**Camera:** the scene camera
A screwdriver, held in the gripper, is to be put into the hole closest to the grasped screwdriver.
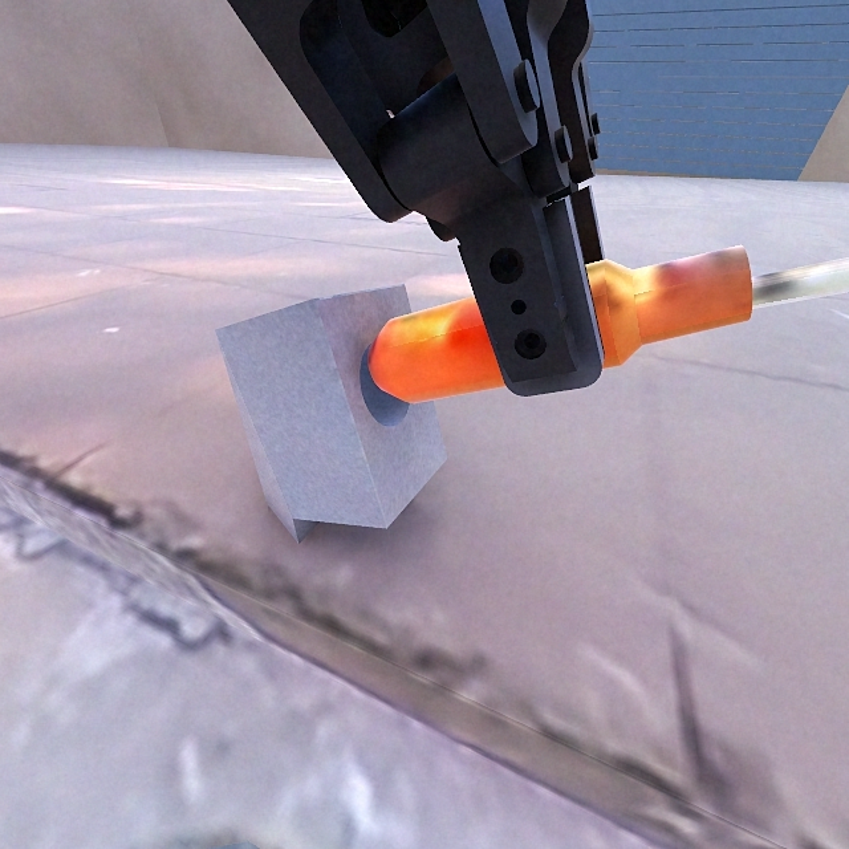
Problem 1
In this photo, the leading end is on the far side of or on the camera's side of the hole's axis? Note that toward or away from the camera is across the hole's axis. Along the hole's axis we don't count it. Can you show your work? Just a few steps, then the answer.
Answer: Leading end at (384, 365), hole at (387, 383)
Gap along the axis ≈ 2.2 mm
Pushed straight in, it lands at (379, 366)
Its miss has a component of 4.9 px towards the camera
Scale that way ≈ 1.65 px/mm
Offset = 4.9 / 1.65 = 3.0 mm
Final answer: Camera's side
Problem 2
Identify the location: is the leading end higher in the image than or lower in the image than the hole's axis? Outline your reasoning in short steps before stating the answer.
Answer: Leading end at (384, 365), hole at (387, 383)
Gap along the axis ≈ 2.2 mm
Pushed straight in, it lands at (379, 366)
Its miss has a component of 18.2 px up in the image
Scale that way ≈ 2.84 px/mm
Offset = 18.2 / 2.84 = 6.4 mm
Final answer: Higher
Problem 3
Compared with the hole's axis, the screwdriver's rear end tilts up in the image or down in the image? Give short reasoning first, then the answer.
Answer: Leading end at (384, 365)
50 mm back along its center line: (525, 335)
If it were straight, that would be at (528, 341)
The difference has a component of 6.4 px up in the image
At about 3.66 px/mm, that's 6.4 / 3.66 = 1.7 mm
Its rear end leans asin(1.7 / 50) = 2° that way, so its leading end points down in the image
Final answer: Up
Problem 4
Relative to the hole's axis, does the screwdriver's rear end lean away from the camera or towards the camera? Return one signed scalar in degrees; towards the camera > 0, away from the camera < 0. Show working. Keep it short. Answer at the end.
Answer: If it were straight, the screwdriver would be seen about 55° from end-on
It's seen about 52° from end-on
Its rear end leans 55 - 52 = 3° towards the camera, so its leading end points away from the camera
Final answer: 3
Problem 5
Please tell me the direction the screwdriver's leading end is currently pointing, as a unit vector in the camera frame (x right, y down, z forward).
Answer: [-0.83, 0.08, 0.55]
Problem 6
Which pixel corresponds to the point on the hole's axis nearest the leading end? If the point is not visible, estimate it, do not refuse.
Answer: (392, 383)
